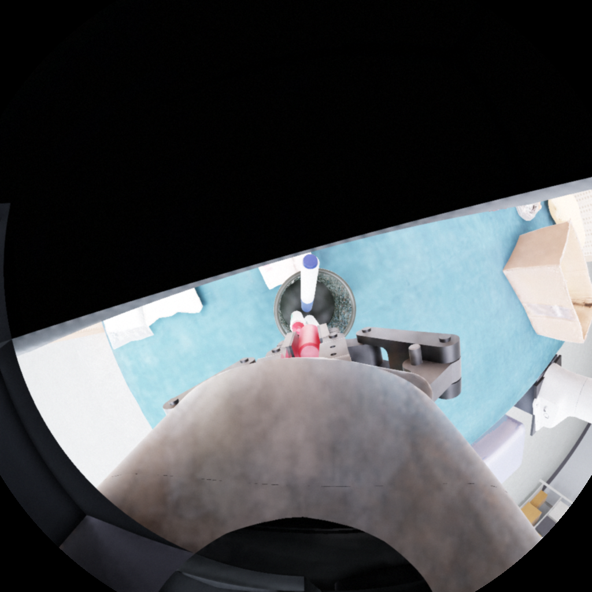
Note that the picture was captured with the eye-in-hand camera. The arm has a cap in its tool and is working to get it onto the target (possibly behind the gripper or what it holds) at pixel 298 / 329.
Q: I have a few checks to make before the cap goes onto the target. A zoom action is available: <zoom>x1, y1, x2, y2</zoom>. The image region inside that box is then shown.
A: <zoom>260, 290, 360, 390</zoom>
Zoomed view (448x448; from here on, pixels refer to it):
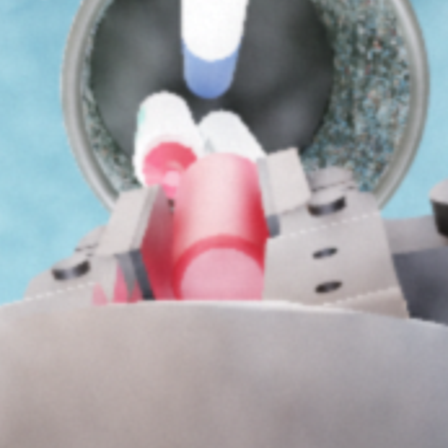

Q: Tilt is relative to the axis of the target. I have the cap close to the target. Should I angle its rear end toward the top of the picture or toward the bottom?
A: Top

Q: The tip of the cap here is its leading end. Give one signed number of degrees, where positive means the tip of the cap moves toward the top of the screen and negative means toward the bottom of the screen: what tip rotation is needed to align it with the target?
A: -7

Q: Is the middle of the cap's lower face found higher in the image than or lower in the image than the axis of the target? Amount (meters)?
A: Higher, 0.0001 m

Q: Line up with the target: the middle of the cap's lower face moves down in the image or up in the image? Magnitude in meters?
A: Down, 0.0001 m

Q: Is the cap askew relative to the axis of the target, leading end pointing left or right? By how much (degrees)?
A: Right, 6°

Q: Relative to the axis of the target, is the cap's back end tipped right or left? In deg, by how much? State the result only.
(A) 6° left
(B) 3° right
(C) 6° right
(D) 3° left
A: A

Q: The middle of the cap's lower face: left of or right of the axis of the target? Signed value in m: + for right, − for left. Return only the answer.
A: 0.0077

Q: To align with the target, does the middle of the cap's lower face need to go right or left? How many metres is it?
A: Left, 0.0077 m

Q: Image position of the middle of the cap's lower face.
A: (224, 199)

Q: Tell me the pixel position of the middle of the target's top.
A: (172, 178)

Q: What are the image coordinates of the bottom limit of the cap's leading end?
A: (223, 246)

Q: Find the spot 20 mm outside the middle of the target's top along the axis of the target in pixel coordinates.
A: (178, 193)

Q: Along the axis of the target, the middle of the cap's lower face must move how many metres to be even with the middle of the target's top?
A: Can't tell exactly from nearly end-on: probably 0.0230 to 0.0460 m. A look from the side would settle it.

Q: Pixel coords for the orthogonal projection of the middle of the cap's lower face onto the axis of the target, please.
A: (181, 200)

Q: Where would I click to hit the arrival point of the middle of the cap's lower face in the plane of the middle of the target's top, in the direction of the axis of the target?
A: (210, 177)
